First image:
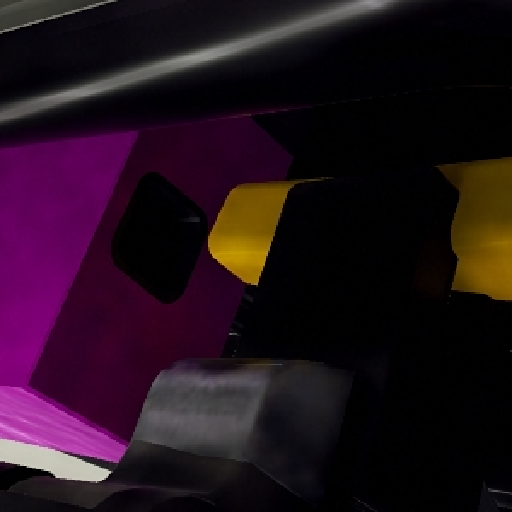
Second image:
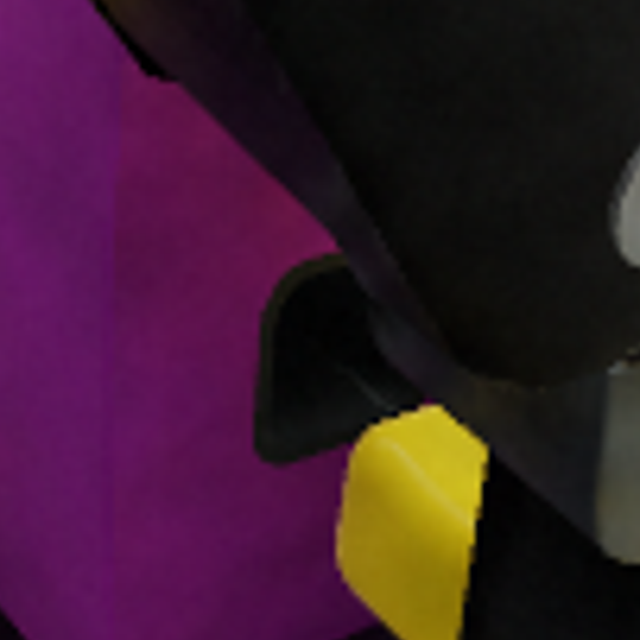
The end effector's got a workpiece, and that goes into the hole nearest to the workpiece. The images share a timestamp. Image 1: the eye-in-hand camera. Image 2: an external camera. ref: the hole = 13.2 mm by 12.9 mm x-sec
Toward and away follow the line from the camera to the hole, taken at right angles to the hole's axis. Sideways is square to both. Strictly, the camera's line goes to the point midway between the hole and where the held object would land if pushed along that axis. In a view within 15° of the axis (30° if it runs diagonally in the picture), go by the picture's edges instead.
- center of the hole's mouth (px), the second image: (351, 348)
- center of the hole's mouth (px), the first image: (161, 237)
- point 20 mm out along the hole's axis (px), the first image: (266, 235)
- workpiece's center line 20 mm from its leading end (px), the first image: (347, 232)
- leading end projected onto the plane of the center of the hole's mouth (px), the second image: (303, 390)
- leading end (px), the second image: (391, 467)
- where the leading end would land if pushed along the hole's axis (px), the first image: (183, 237)
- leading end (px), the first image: (232, 236)
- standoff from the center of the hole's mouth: 10 mm
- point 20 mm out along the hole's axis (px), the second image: (542, 506)
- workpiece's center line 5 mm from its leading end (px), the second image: (440, 509)
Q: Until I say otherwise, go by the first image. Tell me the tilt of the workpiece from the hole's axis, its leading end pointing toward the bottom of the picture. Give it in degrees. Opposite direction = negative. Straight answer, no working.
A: 0
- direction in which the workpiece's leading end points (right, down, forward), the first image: [-0.70, 0.06, 0.71]
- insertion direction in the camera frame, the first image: [-0.70, 0.06, 0.71]
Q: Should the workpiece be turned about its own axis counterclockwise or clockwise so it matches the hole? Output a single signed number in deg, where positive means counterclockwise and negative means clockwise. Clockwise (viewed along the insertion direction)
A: 2
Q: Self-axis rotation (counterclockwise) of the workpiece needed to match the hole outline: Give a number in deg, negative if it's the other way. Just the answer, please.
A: 2
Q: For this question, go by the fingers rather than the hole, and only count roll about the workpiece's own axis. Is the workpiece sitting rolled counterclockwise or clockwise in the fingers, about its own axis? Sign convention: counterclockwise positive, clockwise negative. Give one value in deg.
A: -2
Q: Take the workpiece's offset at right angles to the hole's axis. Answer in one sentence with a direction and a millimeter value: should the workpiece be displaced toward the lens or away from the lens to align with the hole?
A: It should be displaced 4 mm toward the lens.
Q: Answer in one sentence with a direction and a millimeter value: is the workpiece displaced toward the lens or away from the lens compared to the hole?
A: It is displaced 4 mm away from the lens.
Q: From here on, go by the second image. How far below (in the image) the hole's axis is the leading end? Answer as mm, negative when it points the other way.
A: 4
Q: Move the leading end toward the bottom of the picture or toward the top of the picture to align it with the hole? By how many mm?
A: up, 4 mm
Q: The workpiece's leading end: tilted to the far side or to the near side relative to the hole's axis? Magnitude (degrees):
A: 0°
